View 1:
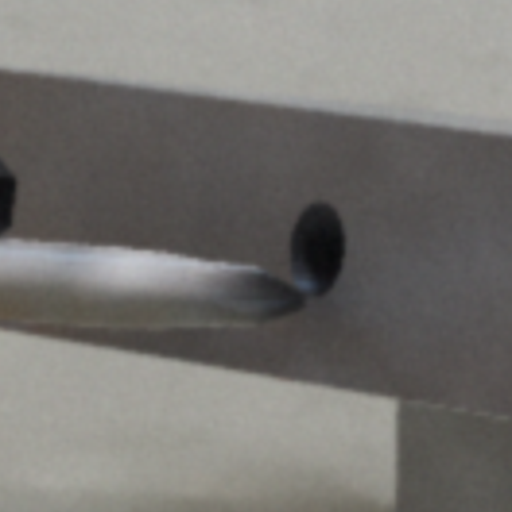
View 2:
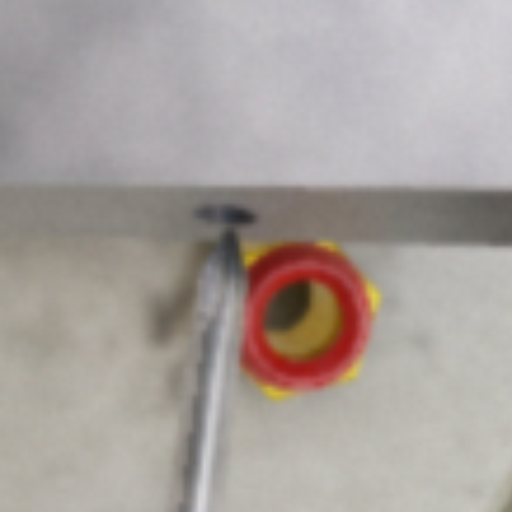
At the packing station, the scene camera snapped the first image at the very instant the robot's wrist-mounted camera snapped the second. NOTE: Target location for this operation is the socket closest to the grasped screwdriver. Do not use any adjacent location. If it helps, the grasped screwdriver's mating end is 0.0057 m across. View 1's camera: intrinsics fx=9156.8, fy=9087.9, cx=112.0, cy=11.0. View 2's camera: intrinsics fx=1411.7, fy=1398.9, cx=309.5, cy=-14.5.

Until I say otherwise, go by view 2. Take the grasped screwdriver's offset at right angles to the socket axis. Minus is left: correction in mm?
-0.7 mm

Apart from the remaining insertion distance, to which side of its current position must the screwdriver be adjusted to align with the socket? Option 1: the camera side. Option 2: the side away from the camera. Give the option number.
1

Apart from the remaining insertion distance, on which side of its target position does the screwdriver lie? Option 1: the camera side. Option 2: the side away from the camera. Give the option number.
2

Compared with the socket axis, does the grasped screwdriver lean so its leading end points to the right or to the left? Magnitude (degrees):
right, 1 degree

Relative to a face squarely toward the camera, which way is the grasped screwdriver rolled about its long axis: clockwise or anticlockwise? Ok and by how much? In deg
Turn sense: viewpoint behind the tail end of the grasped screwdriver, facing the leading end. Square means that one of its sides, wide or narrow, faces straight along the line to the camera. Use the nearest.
Unclear from this view: probably between 5 degrees anticlockwise and 47 degrees anticlockwise. A closer look or another angle would help.

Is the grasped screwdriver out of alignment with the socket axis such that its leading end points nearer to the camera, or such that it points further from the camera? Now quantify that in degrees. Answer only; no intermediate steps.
nearer, 1 degree

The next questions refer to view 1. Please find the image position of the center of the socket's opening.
(316, 249)

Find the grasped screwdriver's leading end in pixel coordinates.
(303, 301)

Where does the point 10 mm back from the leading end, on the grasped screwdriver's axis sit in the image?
(185, 292)

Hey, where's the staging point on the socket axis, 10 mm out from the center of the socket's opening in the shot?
(200, 239)

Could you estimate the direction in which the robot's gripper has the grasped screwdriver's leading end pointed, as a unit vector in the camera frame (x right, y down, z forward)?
[0.85, 0.08, 0.51]

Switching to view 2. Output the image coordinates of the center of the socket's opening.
(225, 215)

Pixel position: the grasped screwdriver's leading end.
(230, 229)

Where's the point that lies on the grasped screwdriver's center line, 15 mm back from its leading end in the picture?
(212, 365)

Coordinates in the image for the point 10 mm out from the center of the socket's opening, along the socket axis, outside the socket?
(215, 306)

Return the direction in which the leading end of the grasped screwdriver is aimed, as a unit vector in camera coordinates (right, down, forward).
[0.10, -0.90, 0.43]

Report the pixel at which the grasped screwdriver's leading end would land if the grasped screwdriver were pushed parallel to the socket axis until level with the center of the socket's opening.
(230, 226)

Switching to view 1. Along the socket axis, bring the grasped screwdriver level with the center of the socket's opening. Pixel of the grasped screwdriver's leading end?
(308, 302)
